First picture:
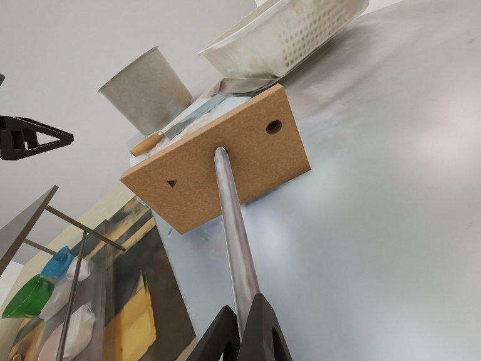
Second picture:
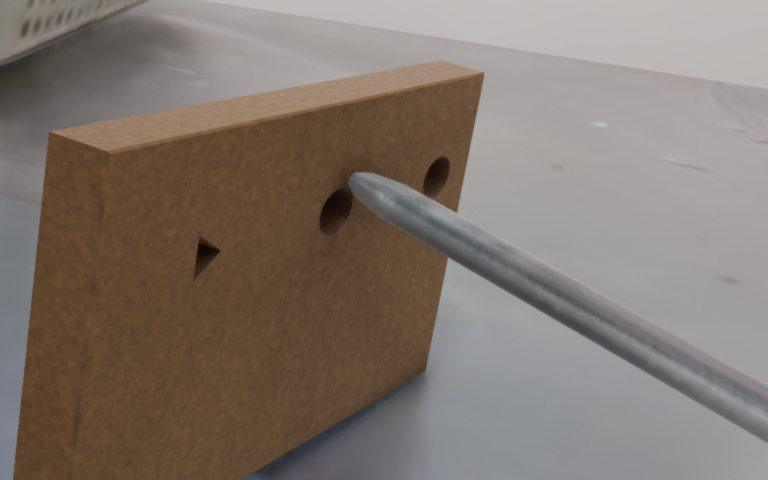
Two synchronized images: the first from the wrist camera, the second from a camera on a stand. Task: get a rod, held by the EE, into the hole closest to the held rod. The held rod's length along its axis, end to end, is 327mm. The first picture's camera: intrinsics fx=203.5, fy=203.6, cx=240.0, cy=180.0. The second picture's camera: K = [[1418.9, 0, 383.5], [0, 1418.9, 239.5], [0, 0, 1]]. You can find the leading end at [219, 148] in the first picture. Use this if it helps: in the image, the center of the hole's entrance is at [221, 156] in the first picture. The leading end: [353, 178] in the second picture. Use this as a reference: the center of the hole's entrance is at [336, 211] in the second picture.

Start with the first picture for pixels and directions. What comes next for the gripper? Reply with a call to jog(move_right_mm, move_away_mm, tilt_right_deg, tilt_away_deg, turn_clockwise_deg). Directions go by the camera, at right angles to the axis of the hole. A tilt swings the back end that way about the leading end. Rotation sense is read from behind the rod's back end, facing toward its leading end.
jog(0.1, 10.4, 1, -10, 0)
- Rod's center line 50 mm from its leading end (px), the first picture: [226, 182]
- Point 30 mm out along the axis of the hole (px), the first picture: [224, 170]
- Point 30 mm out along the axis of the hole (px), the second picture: [428, 242]
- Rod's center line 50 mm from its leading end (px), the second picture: [498, 260]
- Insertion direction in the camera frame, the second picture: [-0.86, -0.29, 0.42]
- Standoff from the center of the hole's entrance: 2.1 mm
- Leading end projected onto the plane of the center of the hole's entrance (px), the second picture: [347, 176]
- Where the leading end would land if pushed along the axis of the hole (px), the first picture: [219, 147]
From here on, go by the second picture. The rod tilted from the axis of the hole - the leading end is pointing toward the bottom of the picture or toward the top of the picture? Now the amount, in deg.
Up, 10°
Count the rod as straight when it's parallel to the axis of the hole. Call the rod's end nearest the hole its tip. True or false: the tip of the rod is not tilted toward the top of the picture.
False
